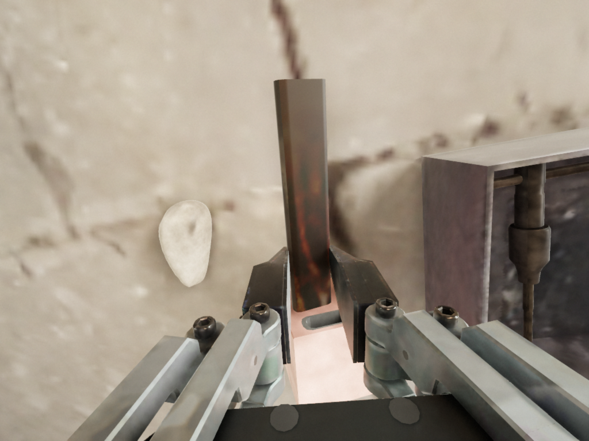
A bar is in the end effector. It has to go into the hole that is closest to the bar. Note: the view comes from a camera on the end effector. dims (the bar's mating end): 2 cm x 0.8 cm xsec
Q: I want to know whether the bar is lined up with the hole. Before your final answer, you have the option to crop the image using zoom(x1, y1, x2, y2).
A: zoom(250, 200, 460, 410)
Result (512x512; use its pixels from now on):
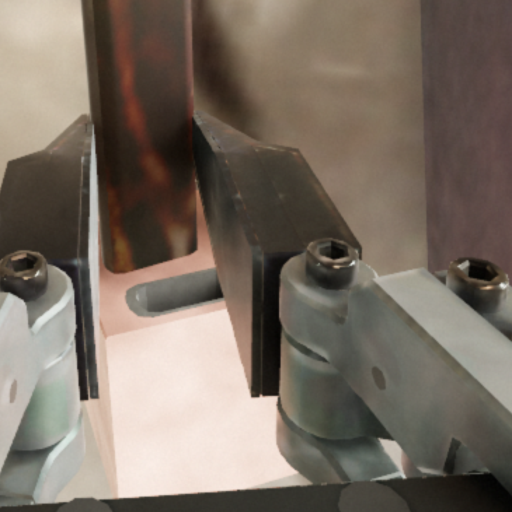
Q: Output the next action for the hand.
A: Swing the bar's tail end 3° away from the viewer, pivoting on its leading end. Twist it 5° clockwise, as seen from its tail end. Shift the bar 7 mm to the right and 6 mm toward the viewer. Then push it straight in.
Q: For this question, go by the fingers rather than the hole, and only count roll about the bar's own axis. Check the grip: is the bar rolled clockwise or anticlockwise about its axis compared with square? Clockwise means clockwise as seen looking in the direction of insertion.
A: Anticlockwise
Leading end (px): [150, 253]
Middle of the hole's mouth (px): [188, 290]
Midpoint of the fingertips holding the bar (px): [141, 124]
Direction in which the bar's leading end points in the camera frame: [0.06, 0.94, 0.34]
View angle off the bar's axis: 53°
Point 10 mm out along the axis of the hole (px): [187, 245]
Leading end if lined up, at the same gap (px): [188, 270]
